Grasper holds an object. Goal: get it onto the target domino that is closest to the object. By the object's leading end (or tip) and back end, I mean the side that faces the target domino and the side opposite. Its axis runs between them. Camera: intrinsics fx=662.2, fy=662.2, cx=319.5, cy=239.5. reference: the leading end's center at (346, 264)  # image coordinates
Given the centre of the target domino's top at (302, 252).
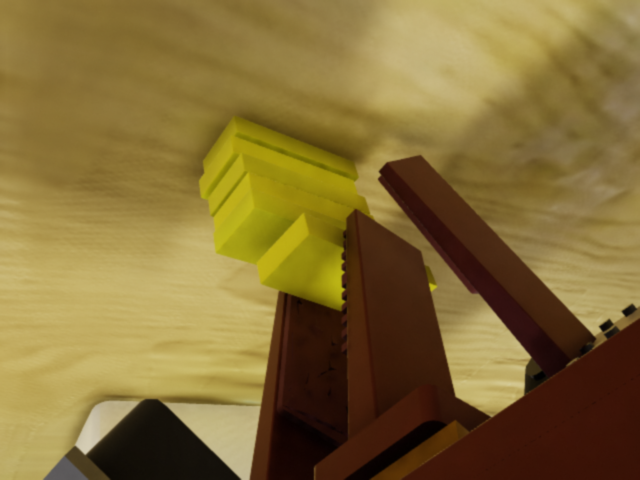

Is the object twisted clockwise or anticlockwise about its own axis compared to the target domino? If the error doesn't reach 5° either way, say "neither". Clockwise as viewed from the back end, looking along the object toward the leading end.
neither

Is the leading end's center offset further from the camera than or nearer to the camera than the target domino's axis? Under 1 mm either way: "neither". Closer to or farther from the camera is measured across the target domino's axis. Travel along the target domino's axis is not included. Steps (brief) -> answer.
Leading end at (346, 264), target domino at (302, 252)
Gap along the axis ≈ 11.6 mm
Pushed straight on, it lands at (337, 231)
Its miss has a component of 11.7 px nearer to the camera
Scale that way ≈ 2.21 px/mm
Offset = 11.7 / 2.21 = 5.3 mm
=> Nearer

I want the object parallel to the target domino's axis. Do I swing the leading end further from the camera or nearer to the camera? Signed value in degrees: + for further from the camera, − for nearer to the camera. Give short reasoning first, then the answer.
If it were straight, the object would be seen about 54° from end-on
It's seen about 51° from end-on
Its back end leans 54 - 51 = 3° nearer to the camera, so its leading end points further from the camera
=> -3

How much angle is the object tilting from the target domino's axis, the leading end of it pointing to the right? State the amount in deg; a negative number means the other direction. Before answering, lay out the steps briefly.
Leading end at (346, 264)
10 mm back along its center line: (355, 293)
If it were straight, that would be at (355, 294)
The difference has a component of 0.5 px to the right
At about 3.9 px/mm, that's 0.5 / 3.9 = 0.1 mm
Its back end leans asin(0.1 / 10) = 1° that way, so its leading end points to the left
=> -1
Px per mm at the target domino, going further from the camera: 2.2
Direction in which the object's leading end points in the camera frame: [-0.20, -0.72, 0.67]
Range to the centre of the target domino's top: 18.8 cm
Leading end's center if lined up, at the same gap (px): (310, 285)
